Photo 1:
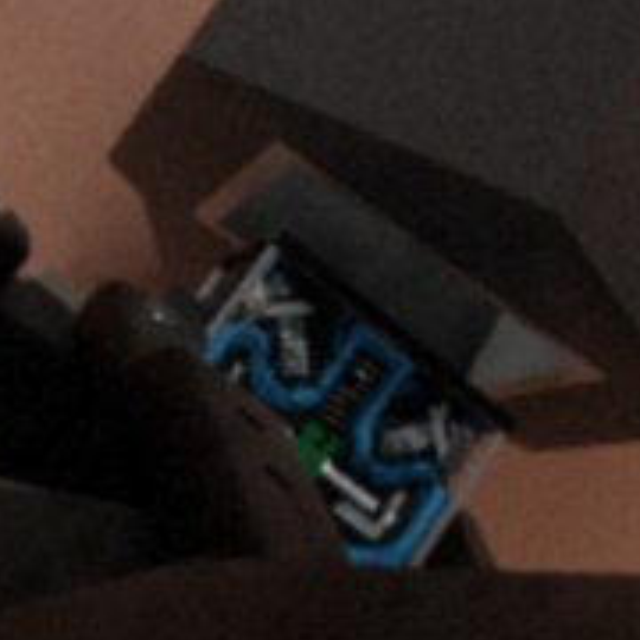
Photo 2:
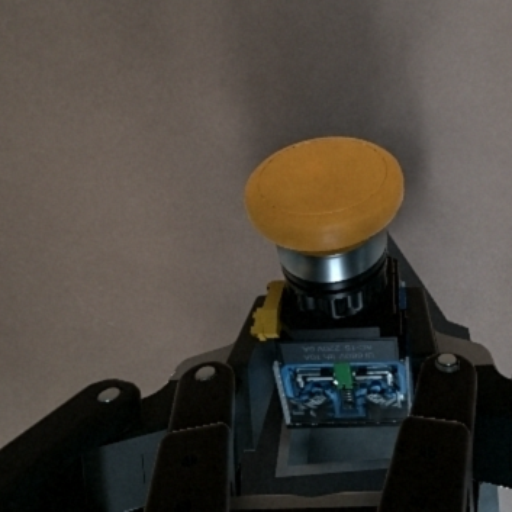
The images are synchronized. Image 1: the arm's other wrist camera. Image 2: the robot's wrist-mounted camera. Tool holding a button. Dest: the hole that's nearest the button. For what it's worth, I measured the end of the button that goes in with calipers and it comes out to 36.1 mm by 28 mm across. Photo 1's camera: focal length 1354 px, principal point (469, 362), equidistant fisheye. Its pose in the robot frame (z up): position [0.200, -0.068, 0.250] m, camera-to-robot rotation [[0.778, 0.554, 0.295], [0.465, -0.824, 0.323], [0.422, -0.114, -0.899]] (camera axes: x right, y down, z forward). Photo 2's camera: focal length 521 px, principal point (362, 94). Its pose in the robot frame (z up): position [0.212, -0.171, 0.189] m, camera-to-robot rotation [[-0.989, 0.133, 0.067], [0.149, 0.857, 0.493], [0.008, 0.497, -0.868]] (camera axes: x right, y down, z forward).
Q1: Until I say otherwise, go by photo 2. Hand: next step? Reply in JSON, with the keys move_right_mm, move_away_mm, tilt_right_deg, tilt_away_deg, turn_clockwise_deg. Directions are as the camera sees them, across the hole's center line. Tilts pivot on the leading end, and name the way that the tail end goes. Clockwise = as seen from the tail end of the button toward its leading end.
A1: {"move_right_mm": 0.2, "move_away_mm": -3.1, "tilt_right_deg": -6, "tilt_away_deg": -3, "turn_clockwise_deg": -1}
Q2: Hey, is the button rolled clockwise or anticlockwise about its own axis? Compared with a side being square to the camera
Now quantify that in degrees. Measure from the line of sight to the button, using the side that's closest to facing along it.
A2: Clockwise, 10°
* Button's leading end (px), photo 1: (362, 334)
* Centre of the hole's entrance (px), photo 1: (385, 289)
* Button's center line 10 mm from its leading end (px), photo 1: (317, 399)
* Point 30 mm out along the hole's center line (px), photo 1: (265, 500)
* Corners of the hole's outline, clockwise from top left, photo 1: (215, 223), (293, 161), (578, 365), (459, 390)
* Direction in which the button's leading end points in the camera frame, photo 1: [0.54, -0.79, 0.28]
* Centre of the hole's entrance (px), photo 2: (358, 401)
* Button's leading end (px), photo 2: (352, 381)
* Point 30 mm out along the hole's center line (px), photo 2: (340, 340)
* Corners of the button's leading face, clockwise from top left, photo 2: (300, 344), (409, 340), (414, 426), (287, 429)
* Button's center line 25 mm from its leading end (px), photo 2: (344, 324)
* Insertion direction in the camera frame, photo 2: [0.16, 0.86, 0.49]
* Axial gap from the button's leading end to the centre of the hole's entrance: 5.5 mm
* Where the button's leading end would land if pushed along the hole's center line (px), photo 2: (355, 392)
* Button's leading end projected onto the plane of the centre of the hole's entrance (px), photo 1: (383, 298)
